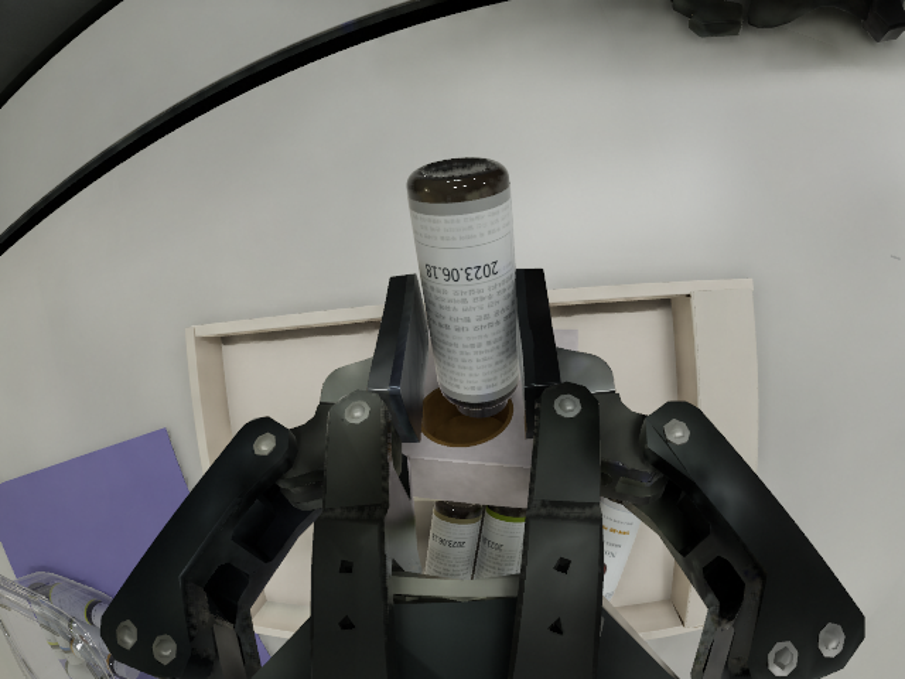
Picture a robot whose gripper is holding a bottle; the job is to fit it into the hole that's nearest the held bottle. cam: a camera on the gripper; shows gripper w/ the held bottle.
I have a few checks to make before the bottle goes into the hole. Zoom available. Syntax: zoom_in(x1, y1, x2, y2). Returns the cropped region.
zoom_in(270, 30, 800, 560)
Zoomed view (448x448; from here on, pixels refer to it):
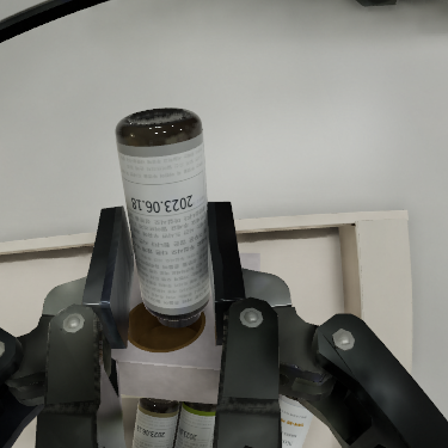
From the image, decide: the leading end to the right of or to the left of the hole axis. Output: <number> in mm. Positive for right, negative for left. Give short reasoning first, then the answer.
Leading end at (178, 311), hole at (164, 322)
Gap along the axis ≈ 12.1 mm
Pushed straight in, it lands at (181, 335)
Its miss has a component of 14.8 px right
Scale that way ≈ 2.62 px/mm
Offset = 14.8 / 2.62 = 5.6 mm
=> 5.6
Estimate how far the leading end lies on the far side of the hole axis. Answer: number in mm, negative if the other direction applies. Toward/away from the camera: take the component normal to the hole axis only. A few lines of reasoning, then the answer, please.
Leading end at (178, 311), hole at (164, 322)
Gap along the axis ≈ 12.1 mm
Pushed straight in, it lands at (181, 335)
Its miss has a component of 15.9 px to the near side
Scale that way ≈ 1.83 px/mm
Offset = 15.9 / 1.83 = 8.7 mm
=> -8.7
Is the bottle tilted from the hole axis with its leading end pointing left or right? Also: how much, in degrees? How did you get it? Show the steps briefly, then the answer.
Leading end at (178, 311)
50 mm back along its center line: (164, 180)
If it were straight, that would be at (161, 180)
The difference has a component of 3.2 px right
At about 3.52 px/mm, that's 3.2 / 3.52 = 0.9 mm
Its rear end leans asin(0.9 / 50) = 1° that way, so its leading end points left
=> left, 1°
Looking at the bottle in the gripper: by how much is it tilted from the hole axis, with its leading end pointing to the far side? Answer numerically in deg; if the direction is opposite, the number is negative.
0
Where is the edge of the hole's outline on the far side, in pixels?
(161, 298)
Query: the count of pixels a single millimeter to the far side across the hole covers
1.8
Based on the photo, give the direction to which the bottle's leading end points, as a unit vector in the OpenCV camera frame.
[0.11, 0.82, 0.57]
